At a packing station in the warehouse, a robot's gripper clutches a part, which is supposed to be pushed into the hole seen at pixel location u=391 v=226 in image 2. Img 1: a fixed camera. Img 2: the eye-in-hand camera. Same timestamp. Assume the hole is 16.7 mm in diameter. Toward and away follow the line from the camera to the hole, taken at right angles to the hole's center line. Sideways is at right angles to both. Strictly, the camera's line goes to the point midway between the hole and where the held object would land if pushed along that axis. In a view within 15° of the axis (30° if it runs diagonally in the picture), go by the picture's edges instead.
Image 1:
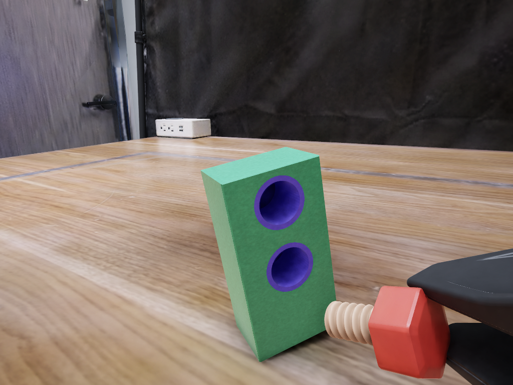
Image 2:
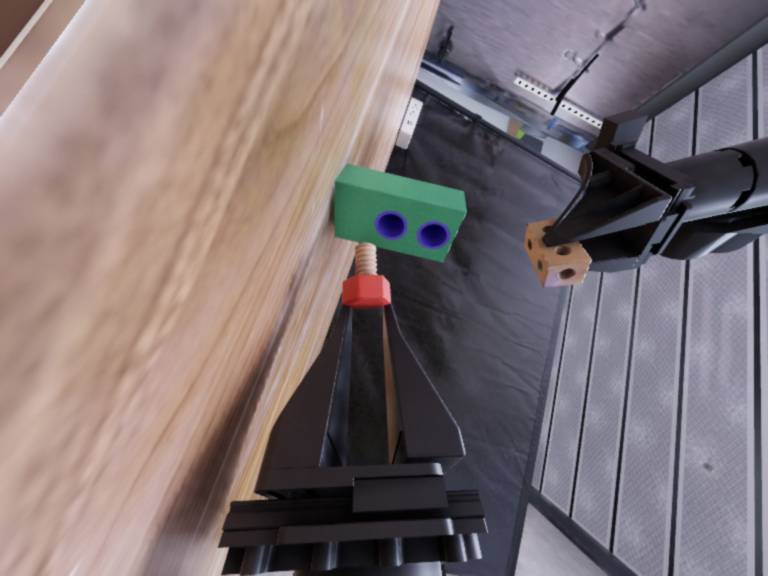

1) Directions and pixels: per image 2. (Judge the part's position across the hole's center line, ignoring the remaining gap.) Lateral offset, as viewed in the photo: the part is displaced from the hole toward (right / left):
Left
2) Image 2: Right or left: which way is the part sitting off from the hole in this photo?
left
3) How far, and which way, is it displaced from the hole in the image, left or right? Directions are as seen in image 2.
10.9 mm left
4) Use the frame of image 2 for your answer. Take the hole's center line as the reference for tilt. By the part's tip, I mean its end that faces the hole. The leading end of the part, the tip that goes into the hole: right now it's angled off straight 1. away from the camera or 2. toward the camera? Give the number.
2
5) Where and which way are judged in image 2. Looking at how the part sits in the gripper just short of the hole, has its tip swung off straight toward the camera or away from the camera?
Its tip has swung 21.6° toward the camera.
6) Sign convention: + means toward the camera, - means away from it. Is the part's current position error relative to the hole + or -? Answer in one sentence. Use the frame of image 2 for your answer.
The error is -.
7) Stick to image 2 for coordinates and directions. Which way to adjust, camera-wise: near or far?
Near.
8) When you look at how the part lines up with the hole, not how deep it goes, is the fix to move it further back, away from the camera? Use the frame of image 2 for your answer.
No
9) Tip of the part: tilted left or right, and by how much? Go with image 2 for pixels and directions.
Left by 17.5°
